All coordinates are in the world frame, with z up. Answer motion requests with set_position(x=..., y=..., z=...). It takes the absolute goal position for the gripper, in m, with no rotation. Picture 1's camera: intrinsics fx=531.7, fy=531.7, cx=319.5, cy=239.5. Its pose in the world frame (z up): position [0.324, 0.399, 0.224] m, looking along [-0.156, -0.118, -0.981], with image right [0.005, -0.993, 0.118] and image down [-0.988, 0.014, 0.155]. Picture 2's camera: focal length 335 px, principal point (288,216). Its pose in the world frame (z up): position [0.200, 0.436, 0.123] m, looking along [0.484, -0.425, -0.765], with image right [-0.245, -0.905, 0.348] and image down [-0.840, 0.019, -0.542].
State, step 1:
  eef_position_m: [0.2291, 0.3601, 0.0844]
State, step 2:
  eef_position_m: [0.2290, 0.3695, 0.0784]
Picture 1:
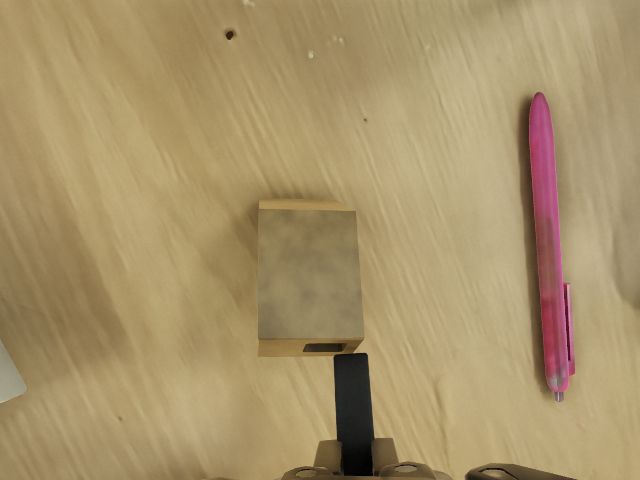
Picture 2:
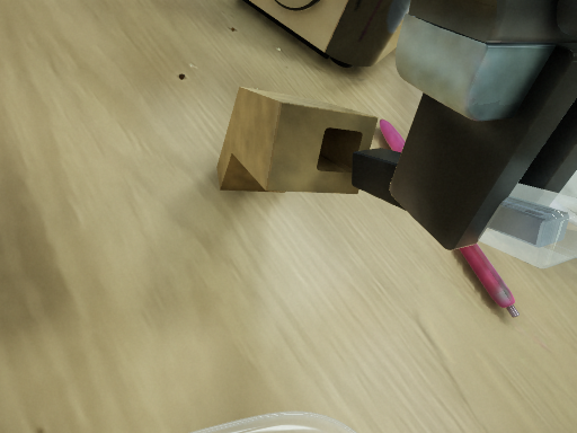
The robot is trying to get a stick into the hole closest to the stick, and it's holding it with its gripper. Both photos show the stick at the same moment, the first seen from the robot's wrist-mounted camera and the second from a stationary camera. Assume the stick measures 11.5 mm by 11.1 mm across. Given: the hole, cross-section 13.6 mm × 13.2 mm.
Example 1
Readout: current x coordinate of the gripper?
0.2290

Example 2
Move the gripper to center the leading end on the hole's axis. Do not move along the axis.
set_position(x=0.2311, y=0.3786, z=0.0813)
